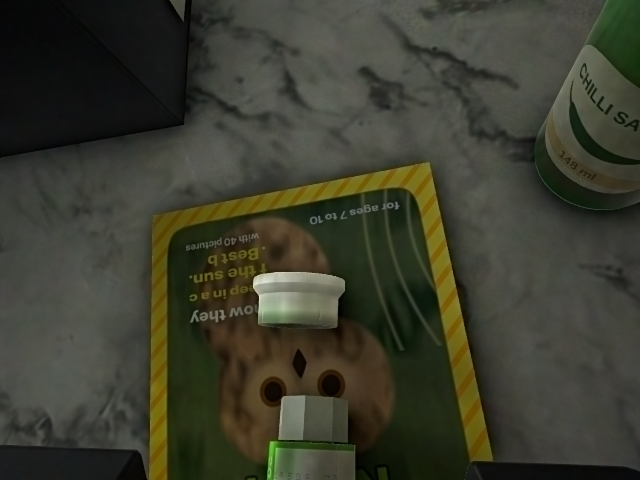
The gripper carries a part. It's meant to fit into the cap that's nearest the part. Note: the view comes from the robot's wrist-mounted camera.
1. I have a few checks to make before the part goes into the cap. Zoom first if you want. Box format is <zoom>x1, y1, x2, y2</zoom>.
<zoom>220, 290, 410, 480</zoom>
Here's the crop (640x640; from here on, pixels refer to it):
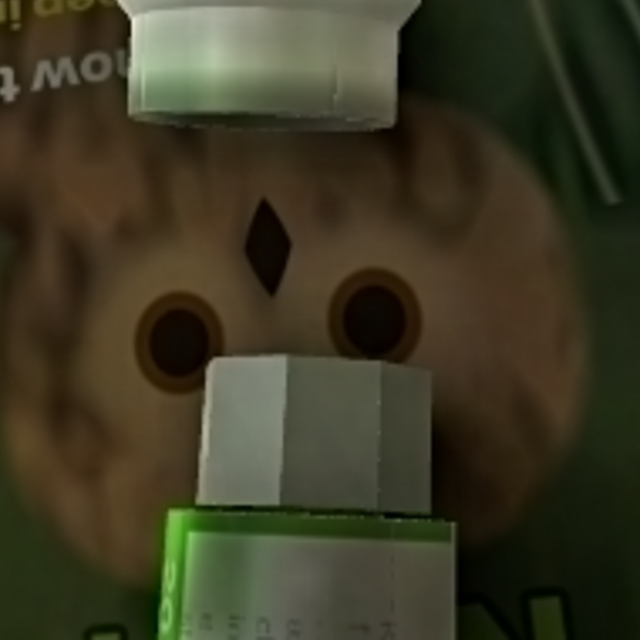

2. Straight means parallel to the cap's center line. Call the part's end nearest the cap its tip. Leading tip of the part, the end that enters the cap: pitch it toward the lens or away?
Toward the lens

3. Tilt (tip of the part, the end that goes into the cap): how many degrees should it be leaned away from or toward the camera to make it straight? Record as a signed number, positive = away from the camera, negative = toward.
-11°

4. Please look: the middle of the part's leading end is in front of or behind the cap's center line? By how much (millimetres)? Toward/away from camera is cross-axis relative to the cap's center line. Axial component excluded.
Can't tell exactly from this view: probably between 14.0 mm in front and 9.0 mm behind. I'd look again from closer, or from another side.

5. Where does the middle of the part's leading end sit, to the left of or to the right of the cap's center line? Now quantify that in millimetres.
right, 6.8 mm

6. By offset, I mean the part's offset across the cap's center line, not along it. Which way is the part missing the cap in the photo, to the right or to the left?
It's missing it to the right.
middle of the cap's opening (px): (261, 122)
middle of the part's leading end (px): (317, 367)
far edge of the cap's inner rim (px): (263, 128)
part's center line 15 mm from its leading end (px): (310, 527)
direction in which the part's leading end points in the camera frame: [0.04, -0.90, 0.44]
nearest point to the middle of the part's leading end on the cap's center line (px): (251, 366)
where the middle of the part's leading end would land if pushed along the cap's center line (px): (324, 124)
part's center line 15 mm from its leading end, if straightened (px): (312, 525)
